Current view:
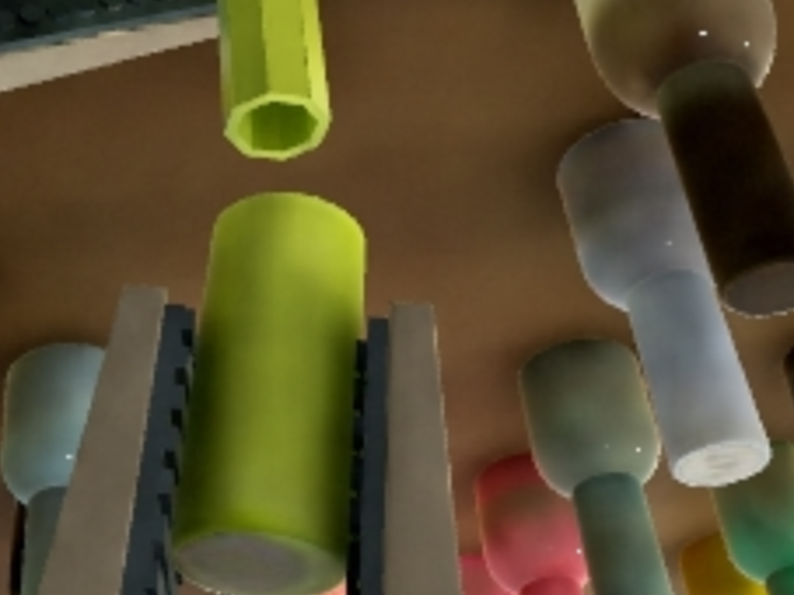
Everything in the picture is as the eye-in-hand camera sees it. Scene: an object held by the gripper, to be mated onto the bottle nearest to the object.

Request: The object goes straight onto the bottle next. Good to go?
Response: Not yet. Swing the object's tail end 9 degrees right, pivoting on its leading end. Move the object 3.4 mm away from the camera. Then guide it straight on.
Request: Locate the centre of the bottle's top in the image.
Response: (277, 127)
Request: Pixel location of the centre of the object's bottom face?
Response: (289, 235)
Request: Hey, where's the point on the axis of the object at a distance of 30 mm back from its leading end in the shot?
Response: (265, 497)
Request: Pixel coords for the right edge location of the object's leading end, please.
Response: (365, 237)
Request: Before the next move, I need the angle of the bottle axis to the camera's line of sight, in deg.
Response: 51 degrees
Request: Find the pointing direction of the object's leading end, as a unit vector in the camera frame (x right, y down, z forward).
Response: [0.08, -0.71, 0.70]
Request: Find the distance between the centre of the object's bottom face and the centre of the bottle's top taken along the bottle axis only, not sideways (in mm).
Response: 18.0 mm
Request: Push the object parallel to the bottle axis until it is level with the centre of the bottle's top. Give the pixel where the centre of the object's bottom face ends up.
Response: (277, 108)
